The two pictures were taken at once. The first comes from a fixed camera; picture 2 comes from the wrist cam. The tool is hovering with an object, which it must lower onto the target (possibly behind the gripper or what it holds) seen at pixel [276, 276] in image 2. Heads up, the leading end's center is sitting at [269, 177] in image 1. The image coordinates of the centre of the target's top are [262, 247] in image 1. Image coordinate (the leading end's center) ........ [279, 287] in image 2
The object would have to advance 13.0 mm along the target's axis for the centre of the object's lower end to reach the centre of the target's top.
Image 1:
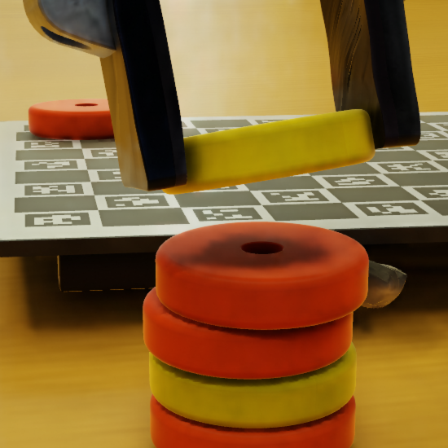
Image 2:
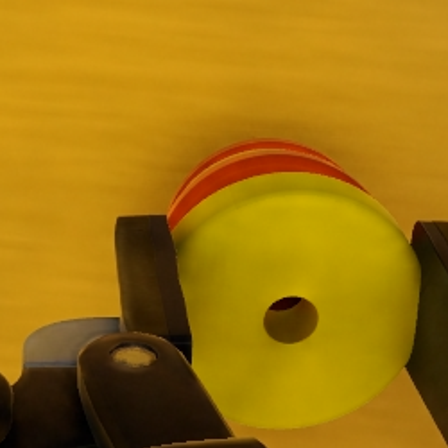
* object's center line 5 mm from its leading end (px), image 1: [264, 149]
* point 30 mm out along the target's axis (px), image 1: [263, 80]
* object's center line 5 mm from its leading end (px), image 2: [285, 305]
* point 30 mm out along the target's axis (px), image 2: [296, 328]
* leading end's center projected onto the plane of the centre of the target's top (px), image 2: [272, 268]
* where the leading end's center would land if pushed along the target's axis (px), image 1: [268, 249]
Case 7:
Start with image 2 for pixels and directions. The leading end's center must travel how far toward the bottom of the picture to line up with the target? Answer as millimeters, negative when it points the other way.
1.4
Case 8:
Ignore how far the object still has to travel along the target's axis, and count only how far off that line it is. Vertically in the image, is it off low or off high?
High
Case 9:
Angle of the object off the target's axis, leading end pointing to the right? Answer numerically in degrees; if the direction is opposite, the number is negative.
-5
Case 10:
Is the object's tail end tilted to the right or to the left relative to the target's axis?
right
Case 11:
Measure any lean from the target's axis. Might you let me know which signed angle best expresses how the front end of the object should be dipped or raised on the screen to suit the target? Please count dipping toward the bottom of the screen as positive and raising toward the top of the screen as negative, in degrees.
+15°
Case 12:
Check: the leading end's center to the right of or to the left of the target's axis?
left
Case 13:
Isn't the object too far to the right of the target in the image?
No
